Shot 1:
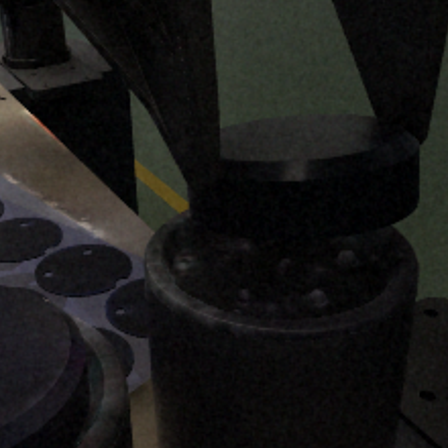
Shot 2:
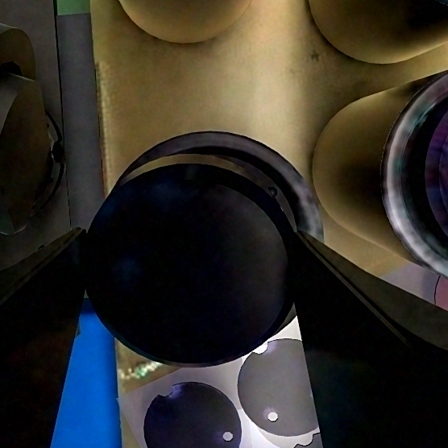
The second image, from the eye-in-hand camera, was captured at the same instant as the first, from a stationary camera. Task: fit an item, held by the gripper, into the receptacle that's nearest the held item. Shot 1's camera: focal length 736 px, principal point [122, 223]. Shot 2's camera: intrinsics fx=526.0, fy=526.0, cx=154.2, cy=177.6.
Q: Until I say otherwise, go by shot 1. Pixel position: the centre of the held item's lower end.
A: [299, 201]
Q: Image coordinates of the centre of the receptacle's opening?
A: [276, 249]
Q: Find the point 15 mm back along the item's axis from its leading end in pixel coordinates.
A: [297, 145]
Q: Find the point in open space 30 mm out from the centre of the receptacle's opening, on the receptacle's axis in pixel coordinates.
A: [279, 146]
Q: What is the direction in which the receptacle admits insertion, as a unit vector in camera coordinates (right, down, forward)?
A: [0.07, 0.88, 0.47]
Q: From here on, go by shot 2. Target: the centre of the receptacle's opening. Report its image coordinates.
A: [210, 244]
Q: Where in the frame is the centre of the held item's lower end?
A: [190, 251]
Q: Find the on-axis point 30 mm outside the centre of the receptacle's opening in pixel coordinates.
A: [215, 263]
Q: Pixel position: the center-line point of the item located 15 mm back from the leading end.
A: [189, 271]
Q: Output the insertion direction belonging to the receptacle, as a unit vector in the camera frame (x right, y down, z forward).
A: [0.06, -0.04, 1.00]
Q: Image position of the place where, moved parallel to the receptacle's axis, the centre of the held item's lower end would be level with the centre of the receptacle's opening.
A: [189, 243]
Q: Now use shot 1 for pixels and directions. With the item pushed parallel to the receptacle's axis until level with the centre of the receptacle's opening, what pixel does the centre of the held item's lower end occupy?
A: [297, 244]
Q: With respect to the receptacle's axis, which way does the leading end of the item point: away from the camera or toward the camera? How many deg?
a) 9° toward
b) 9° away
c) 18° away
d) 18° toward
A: a
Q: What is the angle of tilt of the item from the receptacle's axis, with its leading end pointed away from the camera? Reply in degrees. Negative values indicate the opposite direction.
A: -9
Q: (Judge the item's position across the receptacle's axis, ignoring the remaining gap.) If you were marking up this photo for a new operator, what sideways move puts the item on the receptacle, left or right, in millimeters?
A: Left, 5.5 mm
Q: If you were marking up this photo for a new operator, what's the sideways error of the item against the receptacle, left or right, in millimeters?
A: Right, 5.5 mm
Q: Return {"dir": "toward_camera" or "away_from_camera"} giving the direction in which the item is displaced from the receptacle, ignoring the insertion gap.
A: {"dir": "away_from_camera"}
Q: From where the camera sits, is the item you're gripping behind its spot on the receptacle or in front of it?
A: Behind
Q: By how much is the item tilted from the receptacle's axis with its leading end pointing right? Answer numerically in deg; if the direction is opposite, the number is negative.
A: 5
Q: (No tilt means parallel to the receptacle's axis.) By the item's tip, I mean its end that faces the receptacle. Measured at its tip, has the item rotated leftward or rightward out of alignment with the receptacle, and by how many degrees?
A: Rightward, 5°
